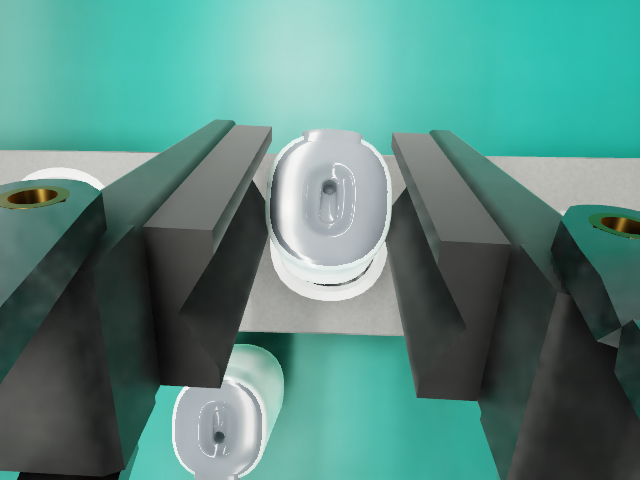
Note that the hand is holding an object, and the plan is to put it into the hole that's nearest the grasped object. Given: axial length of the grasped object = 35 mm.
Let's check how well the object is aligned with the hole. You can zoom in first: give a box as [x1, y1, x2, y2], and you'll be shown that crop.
[160, 90, 420, 350]
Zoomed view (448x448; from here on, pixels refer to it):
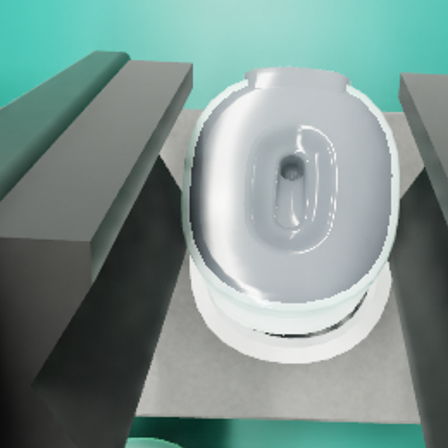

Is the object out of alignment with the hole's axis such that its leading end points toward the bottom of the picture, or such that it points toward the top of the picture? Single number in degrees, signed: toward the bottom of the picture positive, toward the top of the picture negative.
10

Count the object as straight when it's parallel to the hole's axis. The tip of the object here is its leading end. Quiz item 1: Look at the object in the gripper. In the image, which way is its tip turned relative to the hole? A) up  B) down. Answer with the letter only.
B

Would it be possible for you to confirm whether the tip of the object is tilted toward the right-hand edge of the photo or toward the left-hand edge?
It is tilted toward the left-hand edge.

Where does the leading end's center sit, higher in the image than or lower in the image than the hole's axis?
higher

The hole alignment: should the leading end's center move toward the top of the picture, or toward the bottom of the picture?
down

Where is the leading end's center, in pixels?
(287, 239)

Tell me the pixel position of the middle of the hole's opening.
(291, 252)

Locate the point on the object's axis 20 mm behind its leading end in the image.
(289, 213)

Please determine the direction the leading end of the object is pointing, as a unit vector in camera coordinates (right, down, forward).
[0.00, 0.15, 0.99]

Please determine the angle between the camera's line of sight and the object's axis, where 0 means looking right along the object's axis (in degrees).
10

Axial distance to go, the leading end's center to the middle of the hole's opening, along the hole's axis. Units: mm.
Hard to tell from nearly end-on: probably 0 to 8 mm. A look from the side would settle it.

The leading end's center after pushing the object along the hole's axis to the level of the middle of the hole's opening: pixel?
(288, 239)

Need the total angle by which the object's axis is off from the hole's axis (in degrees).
10
